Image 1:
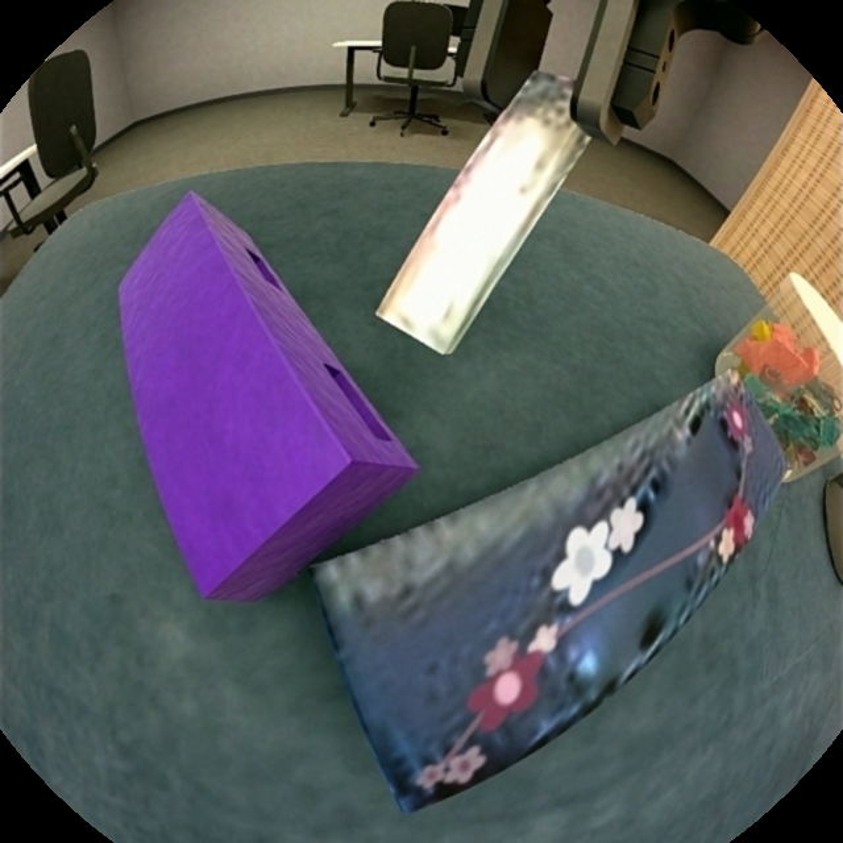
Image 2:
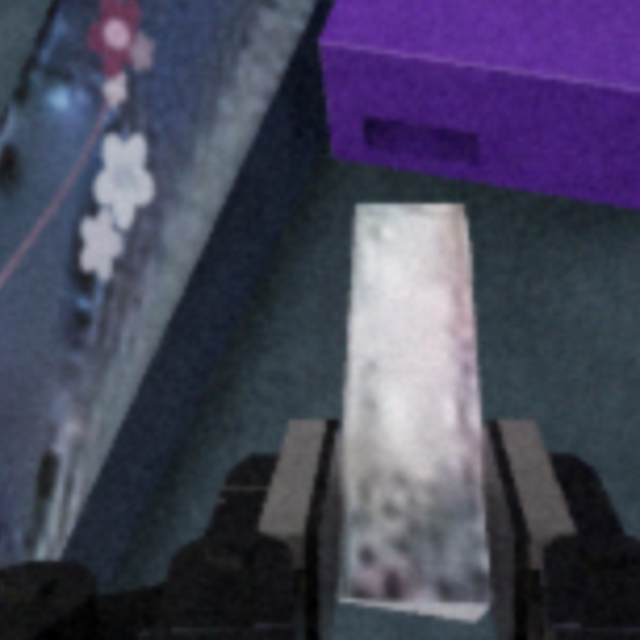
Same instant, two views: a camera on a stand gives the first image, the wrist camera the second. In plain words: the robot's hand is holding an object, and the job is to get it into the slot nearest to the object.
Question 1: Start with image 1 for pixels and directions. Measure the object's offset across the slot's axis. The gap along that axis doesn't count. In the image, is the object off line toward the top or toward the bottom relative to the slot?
Toward the top
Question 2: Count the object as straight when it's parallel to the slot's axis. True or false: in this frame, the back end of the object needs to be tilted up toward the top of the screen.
False
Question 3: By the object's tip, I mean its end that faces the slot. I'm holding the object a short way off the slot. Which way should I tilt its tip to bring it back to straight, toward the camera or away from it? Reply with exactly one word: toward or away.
toward
